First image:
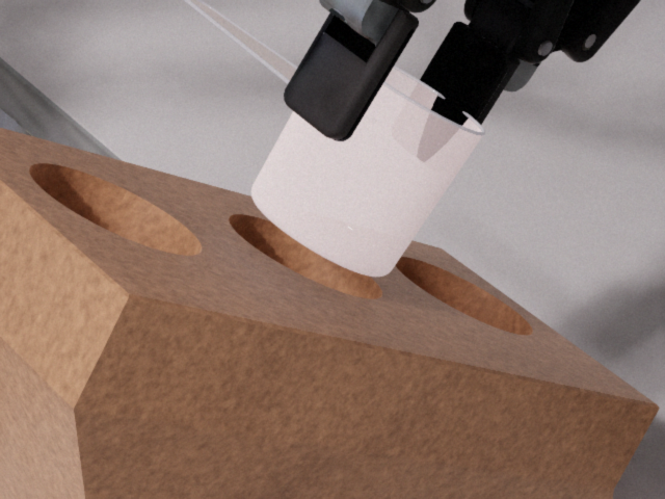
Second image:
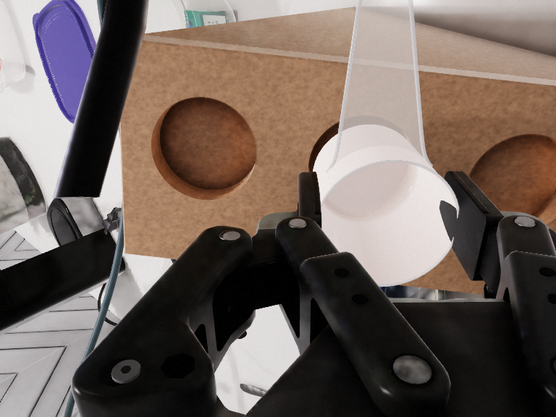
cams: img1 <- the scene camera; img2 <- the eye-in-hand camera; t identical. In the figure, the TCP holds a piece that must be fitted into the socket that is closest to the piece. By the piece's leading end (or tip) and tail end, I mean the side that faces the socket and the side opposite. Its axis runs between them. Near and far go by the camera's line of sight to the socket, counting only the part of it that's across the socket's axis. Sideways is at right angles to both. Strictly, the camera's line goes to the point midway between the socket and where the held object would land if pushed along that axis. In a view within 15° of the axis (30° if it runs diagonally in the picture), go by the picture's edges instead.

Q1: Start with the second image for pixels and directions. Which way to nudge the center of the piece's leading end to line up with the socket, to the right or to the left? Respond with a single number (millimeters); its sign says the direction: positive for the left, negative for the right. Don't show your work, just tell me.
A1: 0.3

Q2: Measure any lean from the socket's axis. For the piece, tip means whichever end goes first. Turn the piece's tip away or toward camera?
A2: away
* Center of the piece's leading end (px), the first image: (316, 236)
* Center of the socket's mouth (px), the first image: (306, 256)
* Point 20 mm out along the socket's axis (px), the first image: (339, 191)
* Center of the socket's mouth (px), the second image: (361, 168)
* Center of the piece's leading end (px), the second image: (364, 173)
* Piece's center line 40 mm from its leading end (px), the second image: (382, 216)
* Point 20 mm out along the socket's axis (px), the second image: (367, 184)
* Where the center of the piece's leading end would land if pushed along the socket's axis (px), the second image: (362, 168)
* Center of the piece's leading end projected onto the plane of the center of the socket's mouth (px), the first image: (306, 256)
